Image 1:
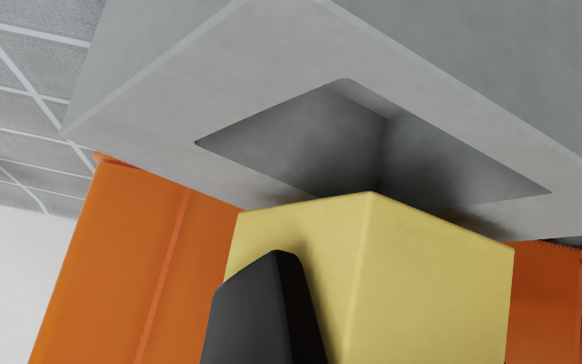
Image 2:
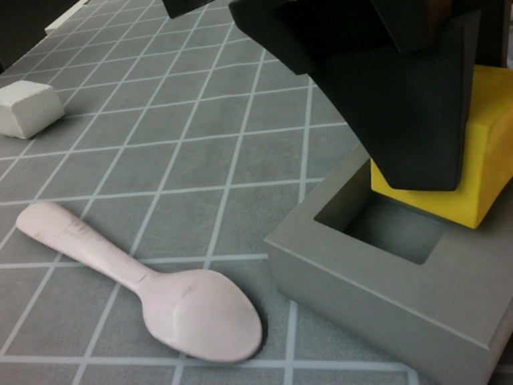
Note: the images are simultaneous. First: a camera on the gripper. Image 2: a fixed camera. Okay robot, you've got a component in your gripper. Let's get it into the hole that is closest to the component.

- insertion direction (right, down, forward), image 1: [0.22, -0.92, 0.31]
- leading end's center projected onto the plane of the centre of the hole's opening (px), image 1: (375, 205)
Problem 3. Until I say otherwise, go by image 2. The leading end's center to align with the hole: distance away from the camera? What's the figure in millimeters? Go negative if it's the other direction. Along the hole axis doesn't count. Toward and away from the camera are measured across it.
-7.5
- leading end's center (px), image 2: (444, 181)
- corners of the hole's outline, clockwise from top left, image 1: (190, 142), (343, 74), (554, 193), (370, 220)
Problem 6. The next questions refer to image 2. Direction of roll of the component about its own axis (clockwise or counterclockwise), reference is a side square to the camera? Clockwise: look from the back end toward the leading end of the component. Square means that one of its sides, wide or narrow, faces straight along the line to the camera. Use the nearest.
clockwise
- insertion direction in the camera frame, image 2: [0.20, 0.75, 0.63]
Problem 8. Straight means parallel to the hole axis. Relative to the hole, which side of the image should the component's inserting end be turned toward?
Right
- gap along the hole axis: 4.3 mm
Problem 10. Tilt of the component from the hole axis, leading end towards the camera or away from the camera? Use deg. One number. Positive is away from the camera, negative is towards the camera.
-3.1
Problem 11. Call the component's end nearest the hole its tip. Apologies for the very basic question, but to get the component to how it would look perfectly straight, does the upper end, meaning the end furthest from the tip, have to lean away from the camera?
No
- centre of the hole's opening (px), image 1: (360, 166)
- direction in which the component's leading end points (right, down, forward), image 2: [0.16, 0.78, 0.60]
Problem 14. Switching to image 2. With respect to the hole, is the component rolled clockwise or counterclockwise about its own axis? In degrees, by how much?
clockwise, 2.8°
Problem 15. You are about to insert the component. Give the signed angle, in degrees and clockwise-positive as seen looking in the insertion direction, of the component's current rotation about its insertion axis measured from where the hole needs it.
+2.8°
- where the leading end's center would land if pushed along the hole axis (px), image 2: (443, 191)
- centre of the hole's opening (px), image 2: (392, 204)
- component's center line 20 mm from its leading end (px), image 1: (354, 344)
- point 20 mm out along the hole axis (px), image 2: (391, 158)
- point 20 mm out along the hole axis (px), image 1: (334, 294)
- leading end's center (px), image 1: (371, 228)
